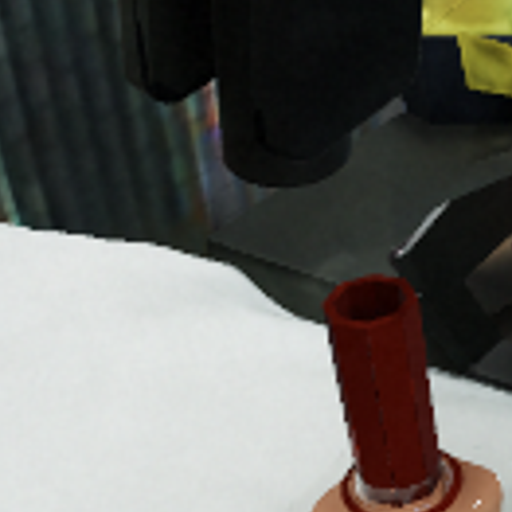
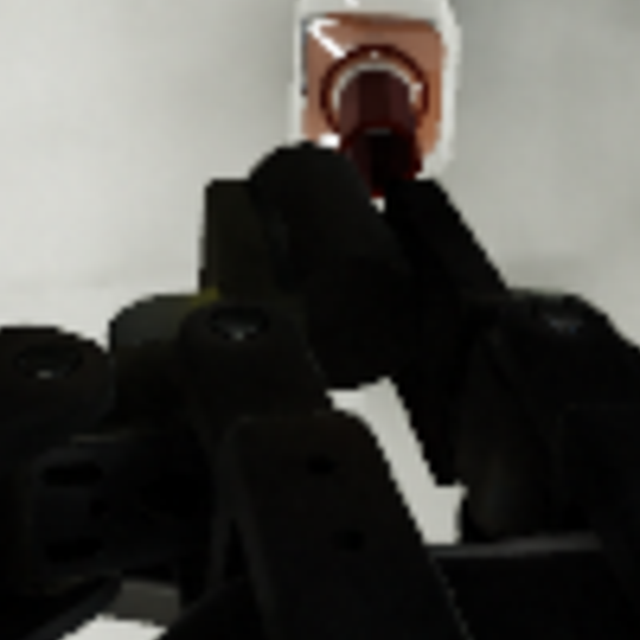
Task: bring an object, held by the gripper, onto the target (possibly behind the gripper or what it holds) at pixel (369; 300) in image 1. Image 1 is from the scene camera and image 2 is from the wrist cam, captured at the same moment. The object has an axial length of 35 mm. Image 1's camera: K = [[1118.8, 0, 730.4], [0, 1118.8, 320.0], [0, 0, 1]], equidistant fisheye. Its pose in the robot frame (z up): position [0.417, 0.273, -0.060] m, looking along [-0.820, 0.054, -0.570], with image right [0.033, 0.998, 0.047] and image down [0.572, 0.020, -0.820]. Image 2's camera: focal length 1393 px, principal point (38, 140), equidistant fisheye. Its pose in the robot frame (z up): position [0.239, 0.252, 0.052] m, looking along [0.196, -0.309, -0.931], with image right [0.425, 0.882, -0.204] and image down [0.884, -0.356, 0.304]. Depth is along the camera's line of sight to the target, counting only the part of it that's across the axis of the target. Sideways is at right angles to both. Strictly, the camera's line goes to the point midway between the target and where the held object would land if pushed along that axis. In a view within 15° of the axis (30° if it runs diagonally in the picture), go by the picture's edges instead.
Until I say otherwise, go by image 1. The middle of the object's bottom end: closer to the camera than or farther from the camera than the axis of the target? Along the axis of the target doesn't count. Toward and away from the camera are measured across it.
Farther
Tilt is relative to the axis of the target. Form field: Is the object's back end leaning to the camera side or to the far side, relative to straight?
The back end leans 10° to the camera side.
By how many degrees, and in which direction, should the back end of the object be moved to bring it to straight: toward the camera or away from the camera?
10°, away from the camera
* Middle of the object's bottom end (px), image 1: (286, 149)
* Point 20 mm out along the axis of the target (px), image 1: (349, 161)
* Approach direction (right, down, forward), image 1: [-0.05, 0.82, 0.57]
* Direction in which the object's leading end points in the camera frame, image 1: [-0.20, 0.72, 0.66]
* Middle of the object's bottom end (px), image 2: (302, 200)
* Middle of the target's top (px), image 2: (380, 159)
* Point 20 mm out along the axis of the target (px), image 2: (384, 207)
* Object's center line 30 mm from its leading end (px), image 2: (345, 307)
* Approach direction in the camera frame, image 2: [0.20, -0.30, 0.93]
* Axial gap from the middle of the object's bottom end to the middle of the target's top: 19.4 mm
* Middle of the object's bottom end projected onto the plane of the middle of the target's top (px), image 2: (305, 154)
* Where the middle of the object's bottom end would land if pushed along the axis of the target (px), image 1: (308, 279)
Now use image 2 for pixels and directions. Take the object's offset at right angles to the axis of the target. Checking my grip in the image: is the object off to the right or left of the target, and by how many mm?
Left, 10.8 mm
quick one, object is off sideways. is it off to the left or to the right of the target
to the left
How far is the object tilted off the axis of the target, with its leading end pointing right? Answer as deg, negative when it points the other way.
-11
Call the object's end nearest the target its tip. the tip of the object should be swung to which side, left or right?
right
